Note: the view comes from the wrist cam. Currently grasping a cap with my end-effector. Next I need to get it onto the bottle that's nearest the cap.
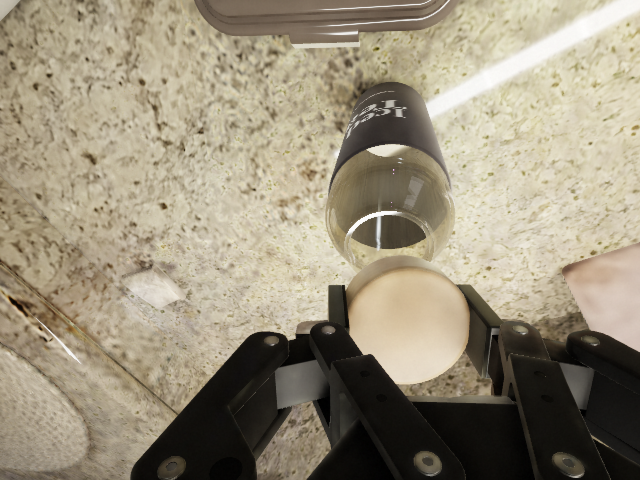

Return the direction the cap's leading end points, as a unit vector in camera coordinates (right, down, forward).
[0.02, -0.22, 0.97]
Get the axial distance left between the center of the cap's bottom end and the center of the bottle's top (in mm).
19
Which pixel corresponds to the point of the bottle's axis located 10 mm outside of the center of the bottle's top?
(387, 262)
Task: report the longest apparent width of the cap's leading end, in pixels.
114
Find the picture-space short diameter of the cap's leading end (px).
104
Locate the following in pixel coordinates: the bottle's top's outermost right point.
(434, 249)
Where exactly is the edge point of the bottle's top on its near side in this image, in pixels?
(387, 210)
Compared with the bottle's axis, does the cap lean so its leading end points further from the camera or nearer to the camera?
further
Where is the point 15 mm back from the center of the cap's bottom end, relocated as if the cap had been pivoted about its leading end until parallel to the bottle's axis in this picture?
(398, 333)
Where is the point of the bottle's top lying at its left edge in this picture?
(343, 250)
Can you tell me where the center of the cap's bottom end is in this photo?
(398, 308)
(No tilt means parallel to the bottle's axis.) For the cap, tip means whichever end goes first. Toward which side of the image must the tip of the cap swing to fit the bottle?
Right
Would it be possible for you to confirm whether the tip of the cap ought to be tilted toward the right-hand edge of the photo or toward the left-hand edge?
It ought to be tilted toward the right-hand edge.
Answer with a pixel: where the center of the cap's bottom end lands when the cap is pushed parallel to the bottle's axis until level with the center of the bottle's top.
(397, 281)
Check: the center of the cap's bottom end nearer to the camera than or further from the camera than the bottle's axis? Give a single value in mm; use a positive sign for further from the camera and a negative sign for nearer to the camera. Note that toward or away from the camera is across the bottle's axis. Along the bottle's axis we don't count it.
18
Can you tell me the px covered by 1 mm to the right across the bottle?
2.2
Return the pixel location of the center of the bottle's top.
(387, 249)
